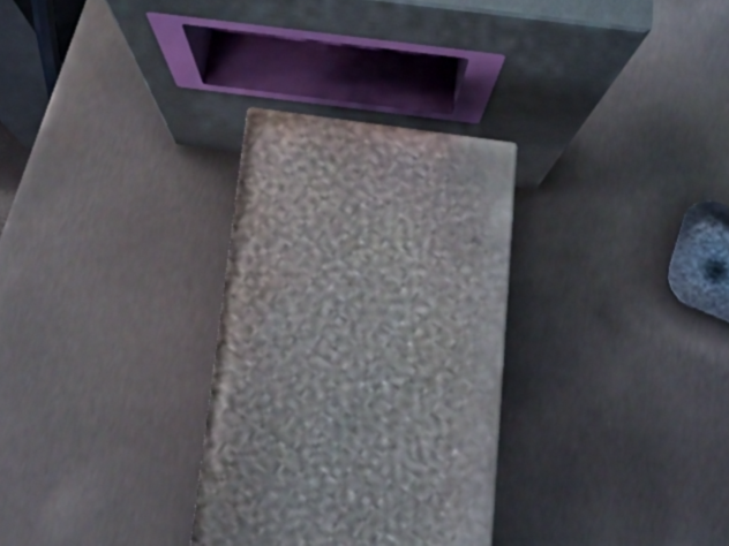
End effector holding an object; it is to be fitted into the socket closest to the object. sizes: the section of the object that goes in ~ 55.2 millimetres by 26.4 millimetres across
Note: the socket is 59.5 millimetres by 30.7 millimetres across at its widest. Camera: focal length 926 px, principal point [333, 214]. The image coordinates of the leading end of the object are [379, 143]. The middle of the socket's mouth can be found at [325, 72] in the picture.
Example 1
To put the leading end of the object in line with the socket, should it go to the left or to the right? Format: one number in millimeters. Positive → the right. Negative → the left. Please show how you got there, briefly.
Leading end at [379, 143], socket at [325, 72]
Gap along the axis ≈ 15.3 mm
Pushed straight in, it lands at [387, 77]
Its miss has a component of 62.1 px to the right
Scale that way ≈ 4.57 px/mm
Offset = 62.1 / 4.57 = 13.6 mm
Answer: -13.6
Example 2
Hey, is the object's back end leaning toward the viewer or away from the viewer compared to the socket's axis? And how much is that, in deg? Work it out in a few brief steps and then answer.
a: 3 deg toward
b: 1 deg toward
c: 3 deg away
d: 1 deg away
If it were straight, the object would be seen about 70° from end-on
It's seen about 73° from end-on
Its back end leans 73 - 70 = 3° away from the viewer, so its leading end points toward the viewer
Answer: c
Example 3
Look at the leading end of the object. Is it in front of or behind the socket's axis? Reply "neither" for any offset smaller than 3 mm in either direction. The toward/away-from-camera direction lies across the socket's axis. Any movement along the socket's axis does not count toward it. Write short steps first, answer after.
Leading end at [379, 143], socket at [325, 72]
Gap along the axis ≈ 15.3 mm
Pushed straight in, it lands at [387, 77]
Its miss has a component of 3.3 px toward the viewer
Scale that way ≈ 1.88 px/mm
Offset = 3.3 / 1.88 = 1.8 mm
Answer: neither
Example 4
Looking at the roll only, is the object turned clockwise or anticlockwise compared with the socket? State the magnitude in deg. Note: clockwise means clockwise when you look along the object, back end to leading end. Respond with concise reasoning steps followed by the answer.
Across its leading end, its midline runs from [252, 126] to [507, 160]
Matched to the socket, that would run from [252, 126] to [507, 159]
So it's rolled about 1° clockwise
Answer: clockwise, 1 deg
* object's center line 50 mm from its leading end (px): [348, 378]
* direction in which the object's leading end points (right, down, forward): [0.14, -0.97, 0.22]
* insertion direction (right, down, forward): [0.13, -0.96, 0.26]
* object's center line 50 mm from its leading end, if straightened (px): [349, 377]
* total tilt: 3 deg
